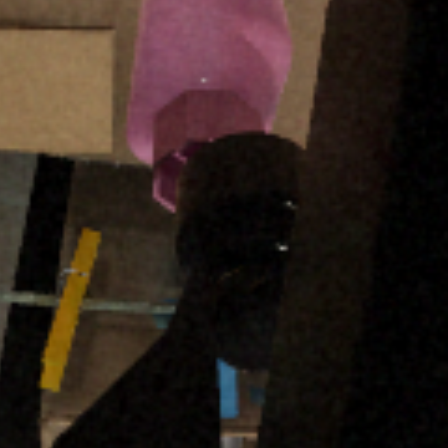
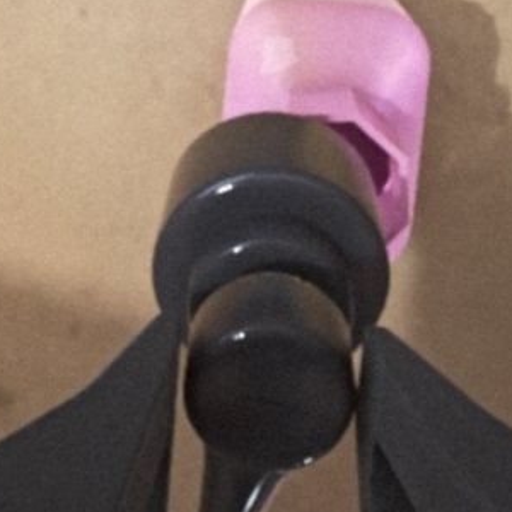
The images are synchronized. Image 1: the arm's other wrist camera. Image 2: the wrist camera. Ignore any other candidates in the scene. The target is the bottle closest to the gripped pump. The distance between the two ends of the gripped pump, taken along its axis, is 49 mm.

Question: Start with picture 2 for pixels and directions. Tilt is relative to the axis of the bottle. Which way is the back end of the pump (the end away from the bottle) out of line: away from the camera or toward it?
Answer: Away from the camera

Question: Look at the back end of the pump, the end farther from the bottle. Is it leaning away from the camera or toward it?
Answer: Away

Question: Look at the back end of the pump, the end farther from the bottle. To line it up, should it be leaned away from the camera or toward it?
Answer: Toward it

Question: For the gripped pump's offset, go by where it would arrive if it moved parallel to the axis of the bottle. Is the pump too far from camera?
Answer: Yes

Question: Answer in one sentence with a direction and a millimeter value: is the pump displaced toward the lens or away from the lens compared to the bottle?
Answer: It is displaced 1.3 mm away from the lens.

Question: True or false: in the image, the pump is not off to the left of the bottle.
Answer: False

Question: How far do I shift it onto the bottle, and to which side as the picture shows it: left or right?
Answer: 9.4 mm to the right
